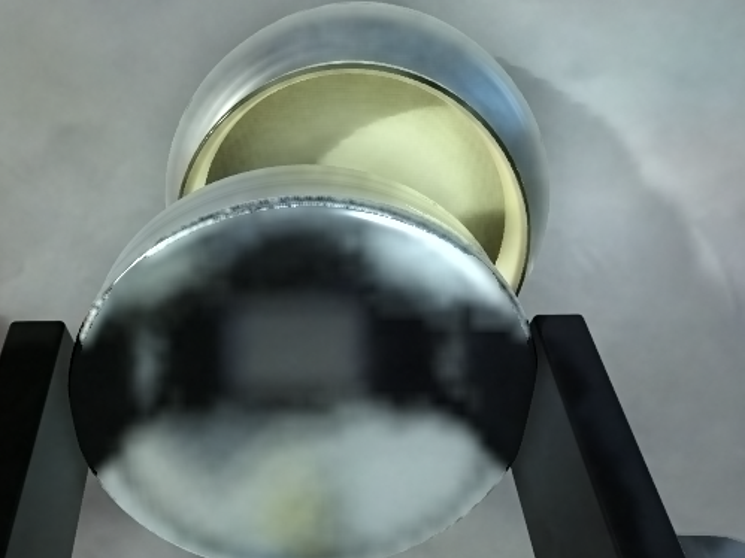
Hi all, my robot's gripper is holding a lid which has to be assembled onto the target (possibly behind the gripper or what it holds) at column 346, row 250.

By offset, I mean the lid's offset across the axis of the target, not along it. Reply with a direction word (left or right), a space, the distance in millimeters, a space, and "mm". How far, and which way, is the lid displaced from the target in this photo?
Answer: left 4 mm

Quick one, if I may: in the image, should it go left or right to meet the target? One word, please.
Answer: right

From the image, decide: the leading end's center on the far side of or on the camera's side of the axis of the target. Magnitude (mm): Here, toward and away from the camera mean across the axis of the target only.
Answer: Far side, 15 mm

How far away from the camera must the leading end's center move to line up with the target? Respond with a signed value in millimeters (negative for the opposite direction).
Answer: -15

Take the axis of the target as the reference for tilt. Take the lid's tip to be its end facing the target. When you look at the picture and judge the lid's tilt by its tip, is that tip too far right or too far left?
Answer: The tip is too far left.

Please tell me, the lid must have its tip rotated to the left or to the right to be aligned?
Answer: To the right.

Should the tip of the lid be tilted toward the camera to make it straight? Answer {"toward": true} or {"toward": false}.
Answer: {"toward": false}

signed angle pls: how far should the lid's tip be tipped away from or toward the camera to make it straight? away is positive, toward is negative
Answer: +4°

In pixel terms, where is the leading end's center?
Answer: [303, 363]

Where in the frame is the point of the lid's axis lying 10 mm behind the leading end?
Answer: [306, 405]

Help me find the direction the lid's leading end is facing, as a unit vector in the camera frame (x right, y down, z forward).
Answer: [-0.04, -0.43, 0.90]

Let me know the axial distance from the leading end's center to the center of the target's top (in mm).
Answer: 13 mm

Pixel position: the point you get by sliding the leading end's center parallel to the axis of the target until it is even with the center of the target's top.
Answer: [311, 326]

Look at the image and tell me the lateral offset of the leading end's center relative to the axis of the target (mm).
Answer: 16 mm

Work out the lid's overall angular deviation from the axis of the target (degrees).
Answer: 10°
